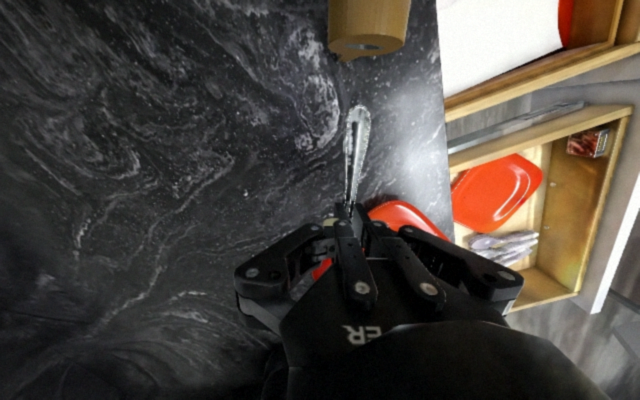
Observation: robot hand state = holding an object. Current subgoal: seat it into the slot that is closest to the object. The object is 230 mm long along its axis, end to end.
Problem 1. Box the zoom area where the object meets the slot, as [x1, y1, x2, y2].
[250, 0, 440, 190]
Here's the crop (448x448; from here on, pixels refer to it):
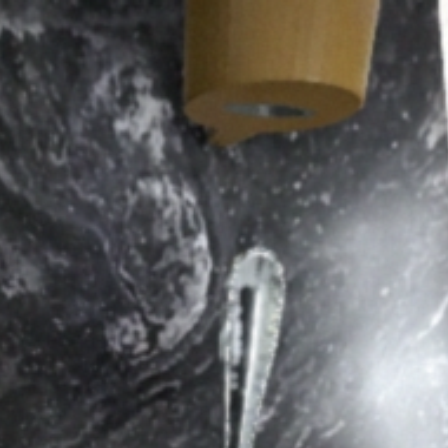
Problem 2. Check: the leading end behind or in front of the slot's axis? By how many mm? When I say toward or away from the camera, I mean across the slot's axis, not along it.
2.5 mm behind
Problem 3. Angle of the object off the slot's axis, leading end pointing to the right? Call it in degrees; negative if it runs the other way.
1
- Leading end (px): (259, 246)
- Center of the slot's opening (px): (270, 111)
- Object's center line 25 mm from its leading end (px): (250, 332)
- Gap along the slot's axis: 32.5 mm
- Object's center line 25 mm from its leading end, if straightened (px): (251, 332)
